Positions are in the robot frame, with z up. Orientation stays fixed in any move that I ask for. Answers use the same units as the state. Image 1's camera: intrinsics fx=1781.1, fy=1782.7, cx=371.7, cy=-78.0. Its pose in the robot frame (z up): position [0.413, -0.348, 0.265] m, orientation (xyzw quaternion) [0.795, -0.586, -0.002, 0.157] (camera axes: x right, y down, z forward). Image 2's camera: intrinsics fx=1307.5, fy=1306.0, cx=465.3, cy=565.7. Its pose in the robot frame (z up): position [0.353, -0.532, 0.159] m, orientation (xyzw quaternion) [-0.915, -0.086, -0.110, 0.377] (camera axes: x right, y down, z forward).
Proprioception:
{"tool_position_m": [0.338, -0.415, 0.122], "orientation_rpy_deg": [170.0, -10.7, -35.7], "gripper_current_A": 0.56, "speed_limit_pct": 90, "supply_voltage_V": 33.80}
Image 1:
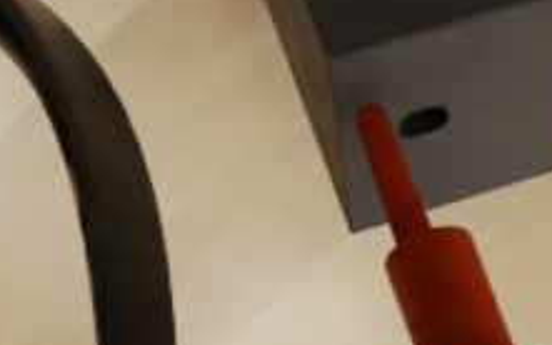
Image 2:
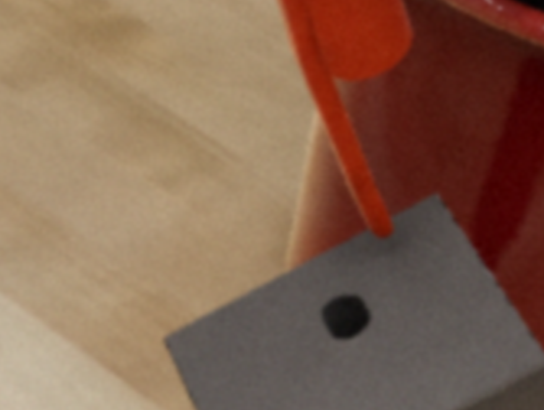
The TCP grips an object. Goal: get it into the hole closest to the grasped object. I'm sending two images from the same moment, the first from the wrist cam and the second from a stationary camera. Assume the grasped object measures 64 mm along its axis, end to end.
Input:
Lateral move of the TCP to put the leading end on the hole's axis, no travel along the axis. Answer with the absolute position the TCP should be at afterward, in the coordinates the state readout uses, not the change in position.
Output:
[0.336, -0.424, 0.117]
